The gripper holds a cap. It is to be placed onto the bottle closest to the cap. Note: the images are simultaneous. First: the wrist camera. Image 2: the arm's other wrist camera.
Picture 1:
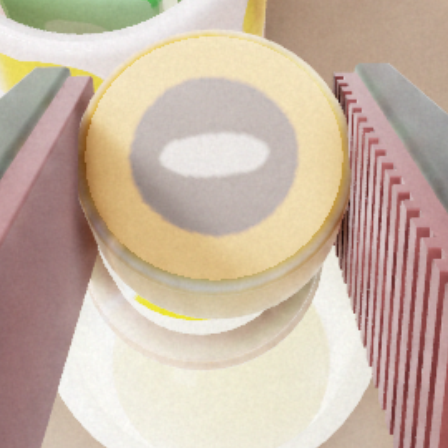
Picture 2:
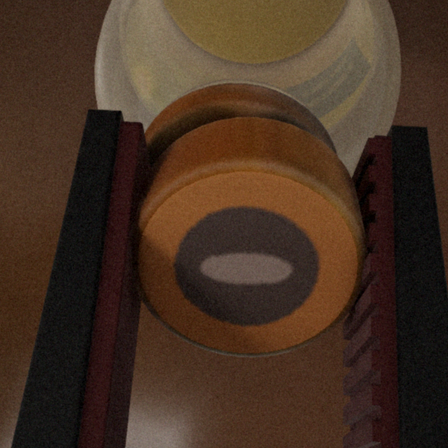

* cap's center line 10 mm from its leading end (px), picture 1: (214, 166)
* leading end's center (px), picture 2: (247, 217)

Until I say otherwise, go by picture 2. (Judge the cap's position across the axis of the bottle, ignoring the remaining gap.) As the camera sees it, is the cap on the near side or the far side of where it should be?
the near side

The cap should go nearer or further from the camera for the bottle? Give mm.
Further, 3 mm.

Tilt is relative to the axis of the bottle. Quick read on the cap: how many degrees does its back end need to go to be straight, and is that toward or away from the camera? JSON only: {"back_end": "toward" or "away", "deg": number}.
{"back_end": "away", "deg": 2}

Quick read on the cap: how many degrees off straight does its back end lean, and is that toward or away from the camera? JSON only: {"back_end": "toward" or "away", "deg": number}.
{"back_end": "toward", "deg": 2}
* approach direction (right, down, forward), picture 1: [-0.01, 0.16, 0.99]
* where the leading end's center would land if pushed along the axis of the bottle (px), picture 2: (249, 180)
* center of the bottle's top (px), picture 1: (201, 240)

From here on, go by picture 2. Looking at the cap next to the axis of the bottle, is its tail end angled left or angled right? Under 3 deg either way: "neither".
neither
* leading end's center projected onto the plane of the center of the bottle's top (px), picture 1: (217, 218)

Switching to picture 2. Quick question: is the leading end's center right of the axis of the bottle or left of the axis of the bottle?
right

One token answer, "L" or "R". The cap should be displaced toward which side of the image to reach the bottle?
L
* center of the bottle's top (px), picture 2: (234, 196)
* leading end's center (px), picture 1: (215, 194)
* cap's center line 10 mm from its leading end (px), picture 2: (246, 253)
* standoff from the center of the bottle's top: 11 mm
